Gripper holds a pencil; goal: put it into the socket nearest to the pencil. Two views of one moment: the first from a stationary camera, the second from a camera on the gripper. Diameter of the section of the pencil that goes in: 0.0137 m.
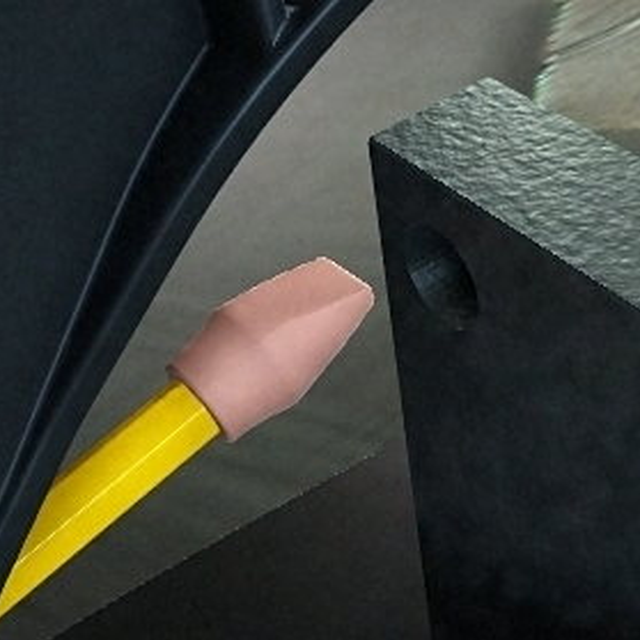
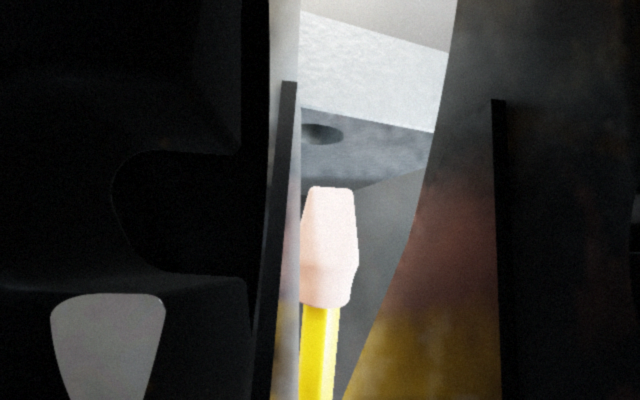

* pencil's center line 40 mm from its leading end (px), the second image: [315, 374]
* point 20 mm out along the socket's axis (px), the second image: [307, 220]
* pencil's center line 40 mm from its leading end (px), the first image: [78, 504]
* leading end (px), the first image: [351, 276]
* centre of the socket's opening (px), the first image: [440, 277]
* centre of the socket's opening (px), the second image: [313, 135]
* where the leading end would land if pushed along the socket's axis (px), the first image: [445, 225]
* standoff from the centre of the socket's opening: 13.5 mm
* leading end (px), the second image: [331, 187]
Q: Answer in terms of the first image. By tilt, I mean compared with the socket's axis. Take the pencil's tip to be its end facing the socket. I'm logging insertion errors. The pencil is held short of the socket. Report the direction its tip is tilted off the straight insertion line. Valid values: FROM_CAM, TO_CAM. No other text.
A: TO_CAM
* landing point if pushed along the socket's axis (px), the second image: [335, 124]
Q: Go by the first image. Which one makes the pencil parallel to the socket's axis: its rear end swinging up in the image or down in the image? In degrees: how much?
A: up, 11°
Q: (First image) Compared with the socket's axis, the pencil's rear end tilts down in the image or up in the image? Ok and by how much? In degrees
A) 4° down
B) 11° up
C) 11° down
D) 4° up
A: C
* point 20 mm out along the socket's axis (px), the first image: [306, 352]
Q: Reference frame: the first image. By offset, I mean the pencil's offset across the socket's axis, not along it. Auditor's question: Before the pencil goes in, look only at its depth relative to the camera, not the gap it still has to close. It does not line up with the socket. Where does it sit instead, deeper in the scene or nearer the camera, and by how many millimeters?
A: Nearer the camera, 7.5 mm
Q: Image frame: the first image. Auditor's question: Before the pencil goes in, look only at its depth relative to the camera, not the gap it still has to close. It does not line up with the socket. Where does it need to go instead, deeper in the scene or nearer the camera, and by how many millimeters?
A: Deeper in the scene, 7.5 mm
